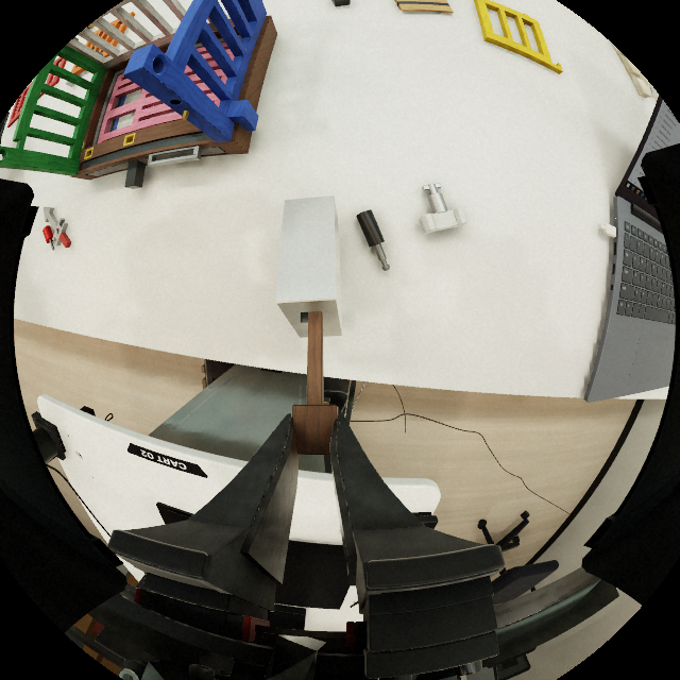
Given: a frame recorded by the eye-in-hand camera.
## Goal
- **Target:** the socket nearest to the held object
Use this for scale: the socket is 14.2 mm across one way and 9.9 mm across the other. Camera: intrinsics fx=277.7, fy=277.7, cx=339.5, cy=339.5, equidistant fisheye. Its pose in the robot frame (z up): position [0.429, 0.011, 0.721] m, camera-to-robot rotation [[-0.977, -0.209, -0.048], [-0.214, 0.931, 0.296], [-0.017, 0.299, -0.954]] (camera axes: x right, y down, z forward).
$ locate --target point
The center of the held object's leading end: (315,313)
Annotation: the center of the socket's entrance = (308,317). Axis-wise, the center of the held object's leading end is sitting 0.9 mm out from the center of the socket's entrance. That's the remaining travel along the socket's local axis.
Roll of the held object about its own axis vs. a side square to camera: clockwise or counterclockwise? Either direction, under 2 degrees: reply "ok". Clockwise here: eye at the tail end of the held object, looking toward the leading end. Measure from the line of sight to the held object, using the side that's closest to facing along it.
counterclockwise
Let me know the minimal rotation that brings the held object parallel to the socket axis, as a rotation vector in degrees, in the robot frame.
[0, 0, 0]
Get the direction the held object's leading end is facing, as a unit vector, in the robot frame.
[0.21, -0.81, -0.54]
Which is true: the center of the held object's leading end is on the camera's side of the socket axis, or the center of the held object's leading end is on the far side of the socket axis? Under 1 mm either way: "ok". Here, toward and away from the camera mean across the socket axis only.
camera's side
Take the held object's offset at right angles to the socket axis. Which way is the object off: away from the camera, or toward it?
toward
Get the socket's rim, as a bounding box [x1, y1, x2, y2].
[294, 311, 320, 322]
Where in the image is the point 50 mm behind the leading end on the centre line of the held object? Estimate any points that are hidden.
(316,429)
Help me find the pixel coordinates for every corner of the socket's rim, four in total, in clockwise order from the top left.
(294,312), (316,311), (320,321), (300,322)
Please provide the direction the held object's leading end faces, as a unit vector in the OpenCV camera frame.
[-0.02, -0.96, 0.27]
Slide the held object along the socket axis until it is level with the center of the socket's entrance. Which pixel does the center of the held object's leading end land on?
(315,311)
